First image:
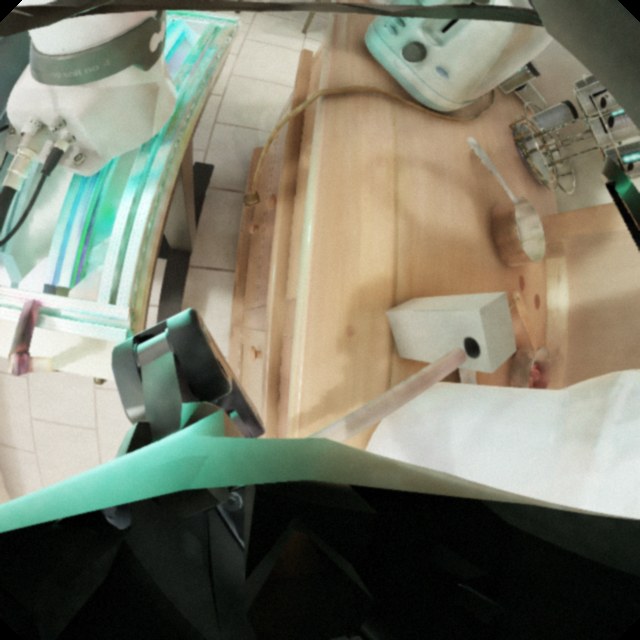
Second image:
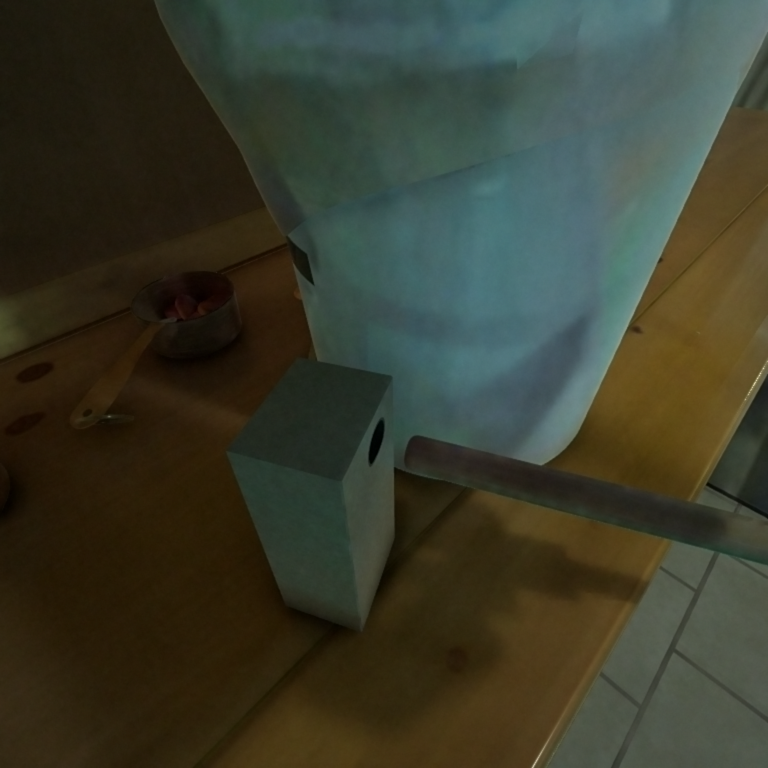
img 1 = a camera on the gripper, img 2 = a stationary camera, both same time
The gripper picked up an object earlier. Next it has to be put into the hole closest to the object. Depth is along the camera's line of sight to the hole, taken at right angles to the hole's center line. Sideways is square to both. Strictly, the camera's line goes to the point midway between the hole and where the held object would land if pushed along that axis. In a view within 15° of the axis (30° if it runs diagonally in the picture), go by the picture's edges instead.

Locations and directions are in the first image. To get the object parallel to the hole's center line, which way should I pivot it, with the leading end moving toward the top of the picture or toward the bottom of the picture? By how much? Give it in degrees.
Down, 1 deg

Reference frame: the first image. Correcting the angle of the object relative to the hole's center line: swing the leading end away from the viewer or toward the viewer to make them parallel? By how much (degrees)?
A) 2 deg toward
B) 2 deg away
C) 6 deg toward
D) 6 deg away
D

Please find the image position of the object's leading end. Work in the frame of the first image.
[462, 353]

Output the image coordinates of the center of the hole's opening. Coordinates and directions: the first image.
[471, 347]

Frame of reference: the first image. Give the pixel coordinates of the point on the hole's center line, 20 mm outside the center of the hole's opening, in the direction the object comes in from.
[453, 361]

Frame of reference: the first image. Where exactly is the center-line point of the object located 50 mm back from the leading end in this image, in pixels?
[403, 394]

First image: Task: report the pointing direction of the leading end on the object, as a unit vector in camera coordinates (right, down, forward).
[0.87, -0.42, 0.27]

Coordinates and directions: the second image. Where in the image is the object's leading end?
[405, 450]

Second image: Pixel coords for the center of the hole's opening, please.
[376, 441]

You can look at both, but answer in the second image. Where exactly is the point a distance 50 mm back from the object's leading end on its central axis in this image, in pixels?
[568, 490]

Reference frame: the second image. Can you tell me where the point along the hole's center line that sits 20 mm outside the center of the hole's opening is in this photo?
[437, 456]

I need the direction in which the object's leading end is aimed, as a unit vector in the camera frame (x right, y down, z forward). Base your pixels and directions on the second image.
[-0.96, -0.21, 0.16]

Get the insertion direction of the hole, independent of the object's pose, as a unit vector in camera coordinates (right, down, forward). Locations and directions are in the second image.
[-0.95, -0.19, 0.25]

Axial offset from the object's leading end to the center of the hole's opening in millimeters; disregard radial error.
10 mm

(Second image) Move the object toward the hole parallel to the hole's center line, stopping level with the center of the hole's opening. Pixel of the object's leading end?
[376, 443]

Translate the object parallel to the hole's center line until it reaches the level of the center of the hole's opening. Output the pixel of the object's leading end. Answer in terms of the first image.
[471, 347]
